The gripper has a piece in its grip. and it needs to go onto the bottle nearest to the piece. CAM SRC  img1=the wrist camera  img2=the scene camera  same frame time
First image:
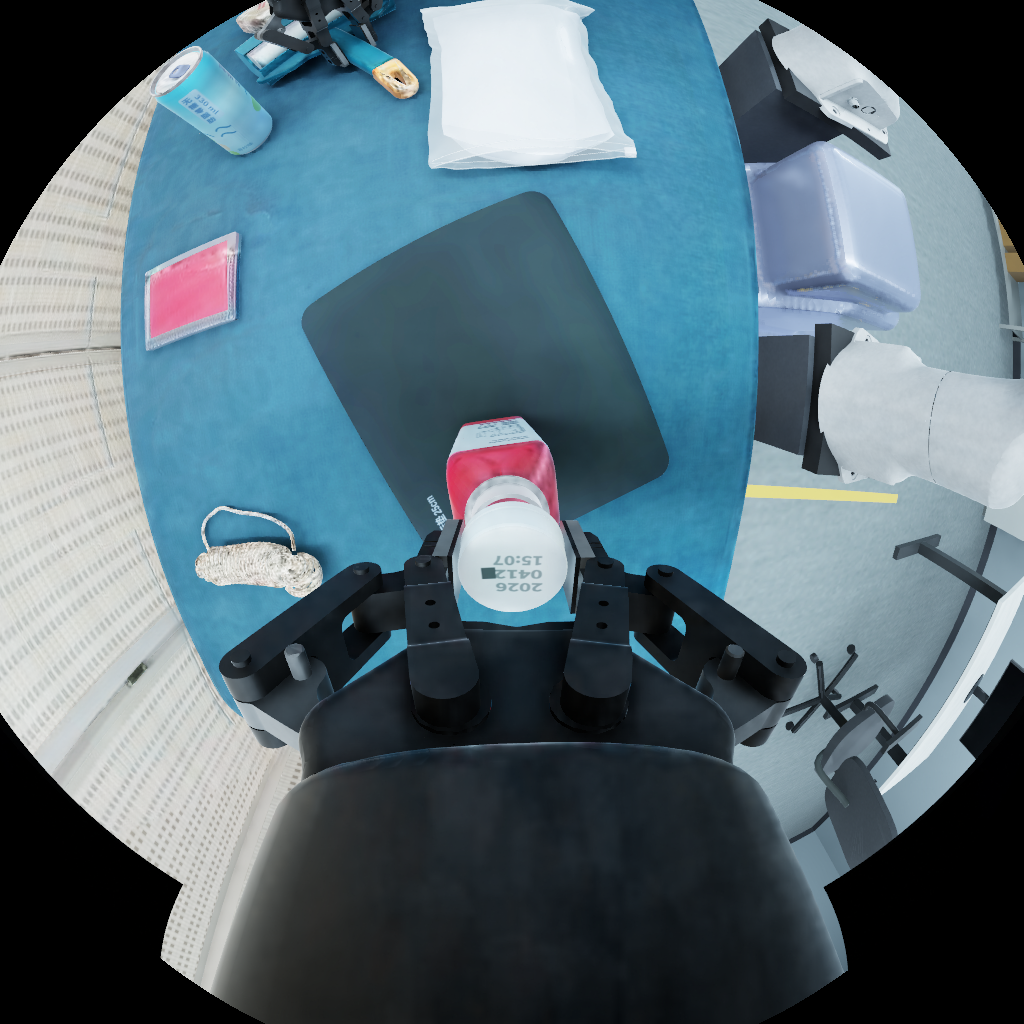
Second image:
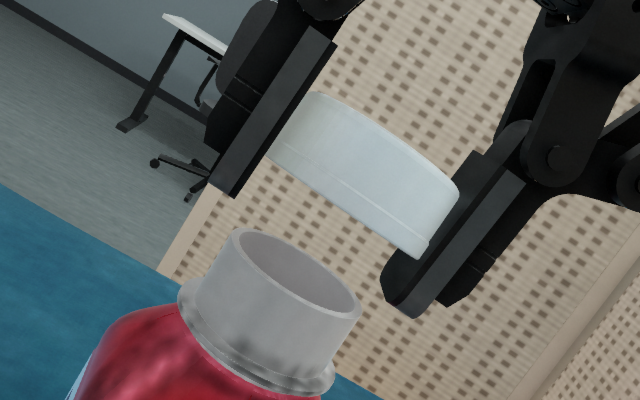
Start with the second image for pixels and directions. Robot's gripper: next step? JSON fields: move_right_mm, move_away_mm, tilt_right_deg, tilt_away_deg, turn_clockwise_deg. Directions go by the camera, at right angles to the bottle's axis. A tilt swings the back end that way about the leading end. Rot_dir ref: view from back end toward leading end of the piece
{"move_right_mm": -0.1, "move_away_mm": 0.4, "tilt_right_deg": -2, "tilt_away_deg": -9, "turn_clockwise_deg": 0}
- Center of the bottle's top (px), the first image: [509, 531]
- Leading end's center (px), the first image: [512, 547]
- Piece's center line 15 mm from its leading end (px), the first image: [512, 570]
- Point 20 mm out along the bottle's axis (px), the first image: [512, 551]
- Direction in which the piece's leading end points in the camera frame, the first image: [-0.01, -0.48, 0.88]
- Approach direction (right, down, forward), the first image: [-0.07, -0.34, 0.94]
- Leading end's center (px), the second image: [339, 206]
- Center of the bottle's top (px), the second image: [298, 269]
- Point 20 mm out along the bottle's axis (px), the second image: [347, 194]
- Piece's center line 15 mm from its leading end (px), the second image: [379, 149]
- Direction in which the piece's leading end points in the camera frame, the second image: [-0.57, 0.82, 0.02]
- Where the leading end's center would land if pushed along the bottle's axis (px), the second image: [298, 270]
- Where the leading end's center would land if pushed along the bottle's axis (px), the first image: [509, 530]
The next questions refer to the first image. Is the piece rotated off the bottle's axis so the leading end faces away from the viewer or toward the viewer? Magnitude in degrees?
Toward, 8°
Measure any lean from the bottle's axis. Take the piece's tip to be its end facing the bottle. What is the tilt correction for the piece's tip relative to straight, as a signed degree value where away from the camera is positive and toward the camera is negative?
+8°
